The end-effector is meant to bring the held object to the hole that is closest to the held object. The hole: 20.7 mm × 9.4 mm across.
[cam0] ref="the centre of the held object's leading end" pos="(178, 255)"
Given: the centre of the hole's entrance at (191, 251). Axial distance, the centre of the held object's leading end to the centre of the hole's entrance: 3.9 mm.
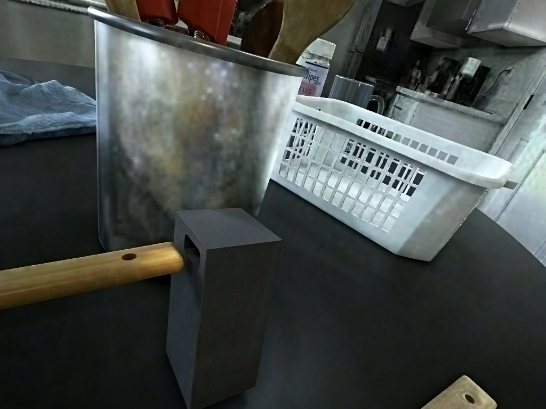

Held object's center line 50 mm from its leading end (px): (39, 281)
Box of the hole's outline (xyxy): [184, 234, 200, 269]
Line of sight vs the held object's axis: 75°
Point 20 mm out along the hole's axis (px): (142, 257)
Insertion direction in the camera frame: [0.83, -0.04, 0.56]
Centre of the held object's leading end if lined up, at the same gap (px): (182, 252)
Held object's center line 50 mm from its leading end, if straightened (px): (38, 272)
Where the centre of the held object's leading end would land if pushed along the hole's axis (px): (187, 254)

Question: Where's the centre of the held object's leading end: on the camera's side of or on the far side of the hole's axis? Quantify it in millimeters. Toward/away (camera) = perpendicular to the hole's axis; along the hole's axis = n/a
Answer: Far side, 6.7 mm

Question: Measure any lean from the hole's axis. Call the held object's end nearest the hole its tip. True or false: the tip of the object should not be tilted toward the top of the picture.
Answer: True

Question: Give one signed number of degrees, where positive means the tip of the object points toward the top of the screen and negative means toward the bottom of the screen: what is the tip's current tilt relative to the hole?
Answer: 3
